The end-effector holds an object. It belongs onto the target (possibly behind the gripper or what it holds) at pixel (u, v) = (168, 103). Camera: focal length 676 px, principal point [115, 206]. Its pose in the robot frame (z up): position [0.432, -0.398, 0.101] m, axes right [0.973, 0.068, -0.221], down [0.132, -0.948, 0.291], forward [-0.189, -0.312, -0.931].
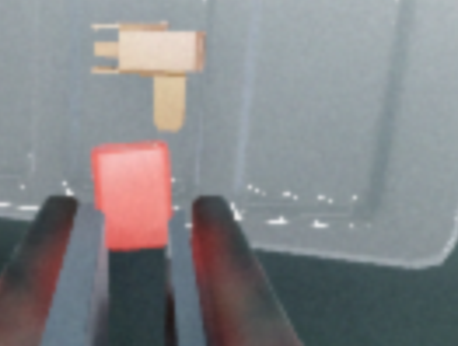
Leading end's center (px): [134, 189]
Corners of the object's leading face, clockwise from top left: [93, 143], [167, 138], [173, 234], [102, 238]
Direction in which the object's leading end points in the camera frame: [0.05, -0.32, 0.94]

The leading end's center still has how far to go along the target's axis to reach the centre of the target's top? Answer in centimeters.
Hard to tell when looking along the axis: roughly 2.20 to 3.30 cm. A look from the side would help.
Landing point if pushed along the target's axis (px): [167, 143]

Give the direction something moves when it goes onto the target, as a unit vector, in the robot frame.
[0.00, 0.00, -1.00]

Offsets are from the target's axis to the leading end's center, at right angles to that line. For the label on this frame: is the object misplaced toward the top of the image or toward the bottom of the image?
Bottom

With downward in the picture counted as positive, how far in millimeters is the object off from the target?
+5.8 mm

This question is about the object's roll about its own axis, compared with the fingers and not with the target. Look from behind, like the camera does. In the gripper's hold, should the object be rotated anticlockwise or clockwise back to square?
It should be rotated clockwise by 4 degrees.
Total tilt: 10°
